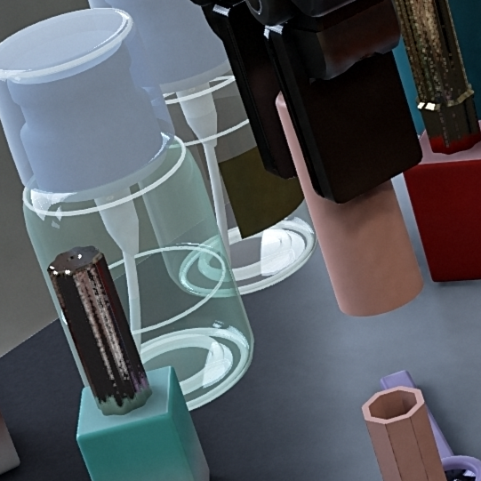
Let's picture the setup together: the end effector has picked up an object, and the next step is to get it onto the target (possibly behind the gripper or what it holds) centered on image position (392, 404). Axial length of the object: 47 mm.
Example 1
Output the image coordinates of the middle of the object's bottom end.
[381, 294]

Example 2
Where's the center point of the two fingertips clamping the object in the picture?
[346, 168]

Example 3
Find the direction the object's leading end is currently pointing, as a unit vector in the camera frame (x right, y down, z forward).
[0.28, 0.89, 0.37]

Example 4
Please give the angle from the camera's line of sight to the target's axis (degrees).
58 deg

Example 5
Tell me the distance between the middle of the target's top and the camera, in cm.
41.9 cm

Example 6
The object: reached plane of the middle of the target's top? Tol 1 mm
no

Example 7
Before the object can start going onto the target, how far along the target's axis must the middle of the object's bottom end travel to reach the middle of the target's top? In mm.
25.1 mm

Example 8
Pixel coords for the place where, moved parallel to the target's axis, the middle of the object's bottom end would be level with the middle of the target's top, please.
[410, 395]

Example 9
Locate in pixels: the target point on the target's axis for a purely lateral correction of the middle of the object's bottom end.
[363, 303]

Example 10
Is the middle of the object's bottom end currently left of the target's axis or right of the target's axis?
right

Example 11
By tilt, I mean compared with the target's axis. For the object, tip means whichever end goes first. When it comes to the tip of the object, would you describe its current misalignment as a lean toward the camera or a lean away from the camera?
Toward

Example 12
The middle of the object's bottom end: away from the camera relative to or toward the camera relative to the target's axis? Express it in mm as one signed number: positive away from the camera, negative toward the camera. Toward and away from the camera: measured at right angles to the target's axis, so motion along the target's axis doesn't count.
1.5

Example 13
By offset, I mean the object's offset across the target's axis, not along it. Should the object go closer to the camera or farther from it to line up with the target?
Closer

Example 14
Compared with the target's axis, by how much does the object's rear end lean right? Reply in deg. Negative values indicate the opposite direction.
-1
